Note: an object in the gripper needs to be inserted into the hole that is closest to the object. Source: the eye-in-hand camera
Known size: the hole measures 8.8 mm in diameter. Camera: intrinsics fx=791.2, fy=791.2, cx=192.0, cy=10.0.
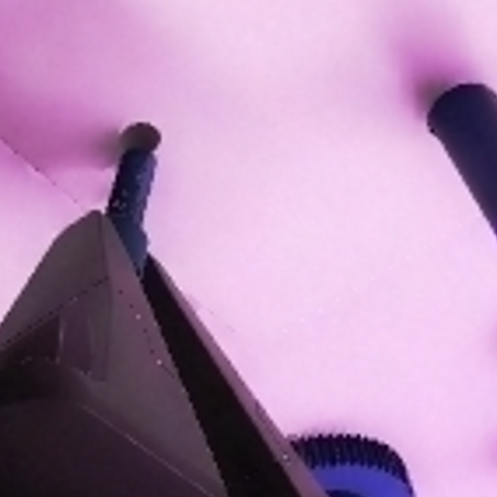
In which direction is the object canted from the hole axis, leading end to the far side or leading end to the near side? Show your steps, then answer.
Leading end at (139, 159)
10 mm back along its center line: (129, 196)
If it were straight, that would be at (140, 190)
The difference has a component of 6.2 px to the far side
At about 3.67 px/mm, that's 6.2 / 3.67 = 1.7 mm
Its back end leans asin(1.7 / 10) = 10° that way, so its leading end points to the near side
Final answer: near side
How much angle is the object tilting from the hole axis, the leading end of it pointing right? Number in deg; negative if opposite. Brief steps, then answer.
Leading end at (139, 159)
10 mm back along its center line: (129, 196)
If it were straight, that would be at (140, 190)
The difference has a component of 11.8 px left
At about 4.81 px/mm, that's 11.8 / 4.81 = 2.5 mm
Its back end leans asin(2.5 / 10) = 14° that way, so its leading end points right
Final answer: 14
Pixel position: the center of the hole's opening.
(140, 139)
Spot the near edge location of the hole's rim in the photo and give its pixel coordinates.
(139, 123)
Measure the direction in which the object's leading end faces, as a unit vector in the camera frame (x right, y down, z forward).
[0.15, -0.62, 0.77]
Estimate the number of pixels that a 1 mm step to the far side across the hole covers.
3.6
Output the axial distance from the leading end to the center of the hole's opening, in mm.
2.5
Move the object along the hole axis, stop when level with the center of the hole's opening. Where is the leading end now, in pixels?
(138, 152)
